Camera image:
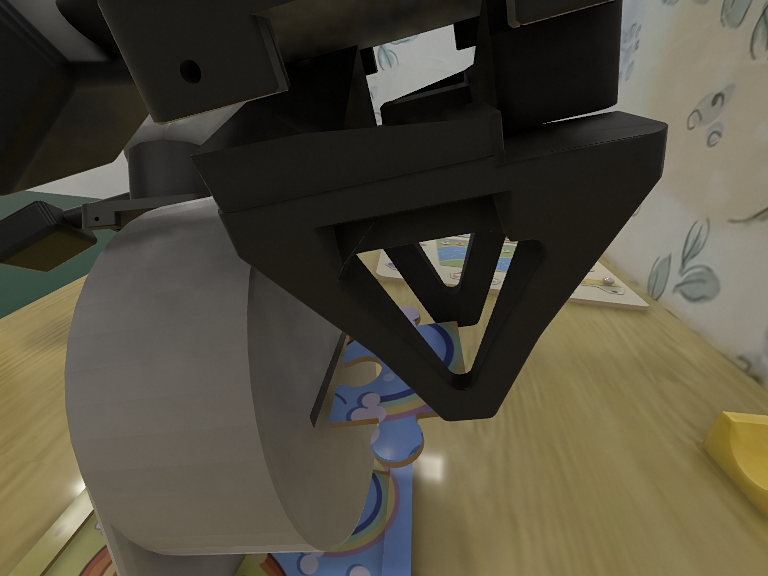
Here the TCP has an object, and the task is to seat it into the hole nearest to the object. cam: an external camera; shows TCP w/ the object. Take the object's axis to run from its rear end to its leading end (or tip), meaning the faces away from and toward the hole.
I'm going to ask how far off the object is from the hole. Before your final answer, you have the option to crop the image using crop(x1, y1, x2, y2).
crop(200, 146, 630, 576)
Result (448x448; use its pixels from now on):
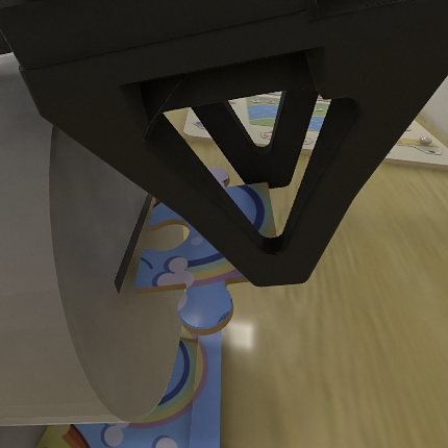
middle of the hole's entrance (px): (144, 211)
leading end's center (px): (146, 239)
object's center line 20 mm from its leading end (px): (205, 231)
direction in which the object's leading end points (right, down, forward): [-0.97, 0.17, 0.17]
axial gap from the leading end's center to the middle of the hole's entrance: 0.002 m
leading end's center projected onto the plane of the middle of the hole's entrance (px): (140, 240)

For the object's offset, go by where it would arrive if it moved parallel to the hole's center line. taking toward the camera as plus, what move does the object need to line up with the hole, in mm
-8 mm

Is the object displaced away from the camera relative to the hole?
No

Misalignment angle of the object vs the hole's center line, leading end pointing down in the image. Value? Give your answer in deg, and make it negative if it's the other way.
1

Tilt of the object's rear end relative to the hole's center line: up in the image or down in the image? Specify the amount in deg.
1° up

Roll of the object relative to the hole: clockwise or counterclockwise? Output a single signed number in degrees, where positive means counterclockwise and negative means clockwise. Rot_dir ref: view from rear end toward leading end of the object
6
